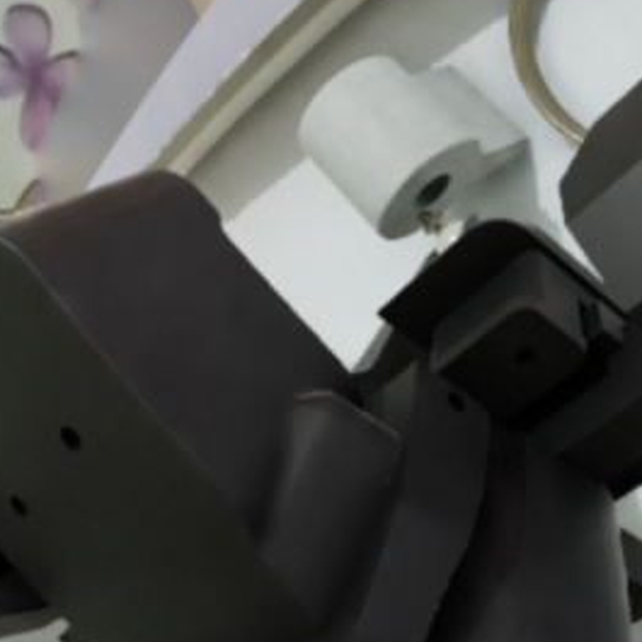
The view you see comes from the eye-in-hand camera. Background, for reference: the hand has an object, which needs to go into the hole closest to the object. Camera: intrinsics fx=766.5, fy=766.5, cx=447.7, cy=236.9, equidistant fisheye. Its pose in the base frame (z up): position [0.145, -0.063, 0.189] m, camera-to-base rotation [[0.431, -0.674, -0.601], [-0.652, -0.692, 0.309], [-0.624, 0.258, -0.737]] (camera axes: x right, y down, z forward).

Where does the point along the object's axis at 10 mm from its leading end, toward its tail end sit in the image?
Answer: x=449, y=236
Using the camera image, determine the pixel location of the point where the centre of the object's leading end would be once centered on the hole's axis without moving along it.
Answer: x=435, y=195
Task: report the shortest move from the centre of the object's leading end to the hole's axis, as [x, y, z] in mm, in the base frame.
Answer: [6.2, 0.0, -1.7]
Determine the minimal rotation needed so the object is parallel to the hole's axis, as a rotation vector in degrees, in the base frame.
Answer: [-7, 0, -4]
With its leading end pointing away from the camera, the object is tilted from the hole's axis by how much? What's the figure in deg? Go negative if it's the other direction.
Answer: -3
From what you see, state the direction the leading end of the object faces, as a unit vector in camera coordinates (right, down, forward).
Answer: [-0.75, -0.61, 0.26]
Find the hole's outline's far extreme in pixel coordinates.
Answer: x=437, y=198
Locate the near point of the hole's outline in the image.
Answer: x=425, y=185
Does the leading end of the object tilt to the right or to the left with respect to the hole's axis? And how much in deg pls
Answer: 7° left
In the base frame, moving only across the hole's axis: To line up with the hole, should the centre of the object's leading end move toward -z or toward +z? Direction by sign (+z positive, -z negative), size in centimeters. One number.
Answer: -0.2
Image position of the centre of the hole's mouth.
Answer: x=432, y=192
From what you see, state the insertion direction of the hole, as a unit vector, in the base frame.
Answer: [0.00, 1.00, 0.00]
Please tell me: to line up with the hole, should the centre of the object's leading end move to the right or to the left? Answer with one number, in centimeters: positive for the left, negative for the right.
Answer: -0.6
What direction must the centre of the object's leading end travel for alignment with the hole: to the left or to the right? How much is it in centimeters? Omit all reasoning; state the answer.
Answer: 0.6 cm right
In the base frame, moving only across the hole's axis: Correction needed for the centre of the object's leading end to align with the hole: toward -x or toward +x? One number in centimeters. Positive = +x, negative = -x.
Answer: +0.6
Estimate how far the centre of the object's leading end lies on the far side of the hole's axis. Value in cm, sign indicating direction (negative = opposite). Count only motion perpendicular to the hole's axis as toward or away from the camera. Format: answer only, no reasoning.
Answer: +0.3
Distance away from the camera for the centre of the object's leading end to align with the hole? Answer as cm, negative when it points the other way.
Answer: -0.3
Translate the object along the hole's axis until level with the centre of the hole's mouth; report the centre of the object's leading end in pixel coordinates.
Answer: x=418, y=210
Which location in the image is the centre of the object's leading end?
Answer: x=421, y=213
